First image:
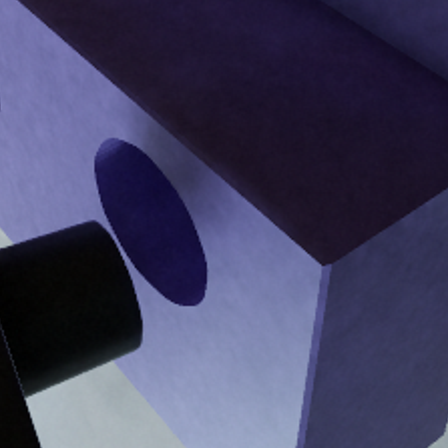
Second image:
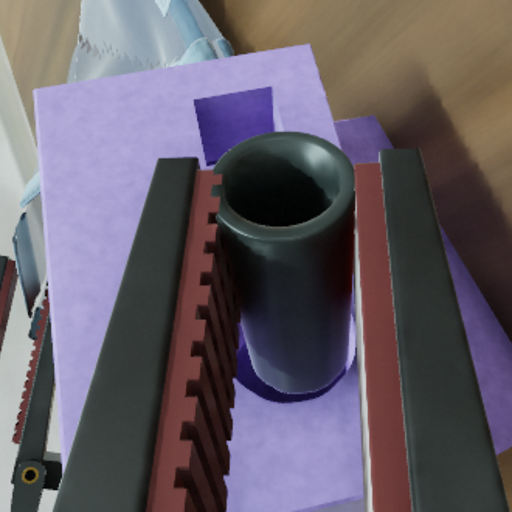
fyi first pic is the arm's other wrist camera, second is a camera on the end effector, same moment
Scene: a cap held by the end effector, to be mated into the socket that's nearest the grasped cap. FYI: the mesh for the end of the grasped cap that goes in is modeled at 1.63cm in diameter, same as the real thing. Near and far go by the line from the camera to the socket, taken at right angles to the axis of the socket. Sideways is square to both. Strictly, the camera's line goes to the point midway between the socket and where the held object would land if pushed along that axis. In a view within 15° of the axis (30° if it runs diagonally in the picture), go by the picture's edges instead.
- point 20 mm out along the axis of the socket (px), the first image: (5, 302)
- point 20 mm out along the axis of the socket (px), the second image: (289, 289)
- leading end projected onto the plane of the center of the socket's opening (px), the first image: (176, 248)
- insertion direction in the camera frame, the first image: [0.82, -0.36, 0.44]
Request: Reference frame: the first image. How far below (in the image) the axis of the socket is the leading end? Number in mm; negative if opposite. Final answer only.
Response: +4.2
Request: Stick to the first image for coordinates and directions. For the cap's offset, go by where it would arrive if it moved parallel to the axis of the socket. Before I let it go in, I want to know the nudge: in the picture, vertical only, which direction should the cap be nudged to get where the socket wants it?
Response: Up
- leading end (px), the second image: (299, 350)
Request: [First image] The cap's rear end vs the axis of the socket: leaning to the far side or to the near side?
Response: far side
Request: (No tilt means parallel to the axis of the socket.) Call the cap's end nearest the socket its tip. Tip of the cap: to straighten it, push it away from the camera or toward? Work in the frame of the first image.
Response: Away
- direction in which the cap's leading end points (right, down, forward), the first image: [0.92, -0.26, 0.28]
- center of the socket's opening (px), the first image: (147, 222)
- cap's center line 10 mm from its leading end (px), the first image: (34, 313)
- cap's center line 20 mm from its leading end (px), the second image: (291, 273)
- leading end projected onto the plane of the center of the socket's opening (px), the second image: (298, 367)
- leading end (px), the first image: (117, 282)
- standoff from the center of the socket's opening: 8.4 mm
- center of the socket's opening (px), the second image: (289, 336)
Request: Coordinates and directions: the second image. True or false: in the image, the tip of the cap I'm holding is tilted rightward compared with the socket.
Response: True
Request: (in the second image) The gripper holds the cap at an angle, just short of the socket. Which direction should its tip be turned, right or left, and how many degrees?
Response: Left, 4 degrees
